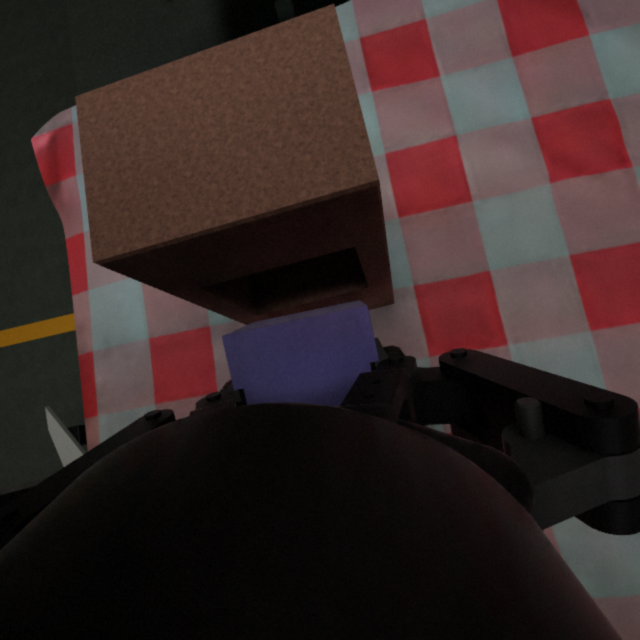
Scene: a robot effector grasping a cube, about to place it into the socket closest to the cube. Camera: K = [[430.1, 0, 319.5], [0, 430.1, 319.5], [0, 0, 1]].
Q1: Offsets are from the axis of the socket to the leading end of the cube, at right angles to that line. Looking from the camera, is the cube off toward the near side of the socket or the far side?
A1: Far side
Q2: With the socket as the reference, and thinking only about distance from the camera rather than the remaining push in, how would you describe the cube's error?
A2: Further from the camera than the target
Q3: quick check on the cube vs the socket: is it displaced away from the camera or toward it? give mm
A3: away from the camera, 4 mm
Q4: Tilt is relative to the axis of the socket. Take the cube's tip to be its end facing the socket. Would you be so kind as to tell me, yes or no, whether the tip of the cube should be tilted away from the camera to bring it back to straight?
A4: Yes
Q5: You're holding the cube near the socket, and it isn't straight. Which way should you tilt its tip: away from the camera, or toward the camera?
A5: away
